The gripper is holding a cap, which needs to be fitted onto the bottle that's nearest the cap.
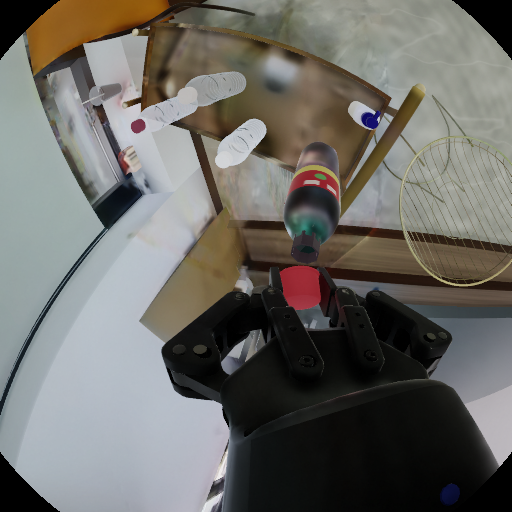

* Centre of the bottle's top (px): (304, 254)
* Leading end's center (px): (298, 277)
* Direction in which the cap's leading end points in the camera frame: [0.03, -0.82, 0.57]
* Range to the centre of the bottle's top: 19.7 cm
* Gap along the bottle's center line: 34 mm
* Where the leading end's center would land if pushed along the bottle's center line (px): (304, 245)
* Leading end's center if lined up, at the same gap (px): (298, 285)
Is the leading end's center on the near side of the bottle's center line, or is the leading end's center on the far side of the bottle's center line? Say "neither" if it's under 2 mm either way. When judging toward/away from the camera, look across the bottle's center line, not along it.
Near side
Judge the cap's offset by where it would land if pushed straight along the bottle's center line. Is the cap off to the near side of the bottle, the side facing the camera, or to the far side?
near
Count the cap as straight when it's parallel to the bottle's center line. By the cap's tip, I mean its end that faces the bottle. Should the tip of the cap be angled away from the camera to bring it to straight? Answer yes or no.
yes
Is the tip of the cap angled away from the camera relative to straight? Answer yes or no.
no
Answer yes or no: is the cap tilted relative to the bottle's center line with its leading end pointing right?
No
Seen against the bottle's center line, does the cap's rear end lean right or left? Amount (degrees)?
Right, 14 degrees
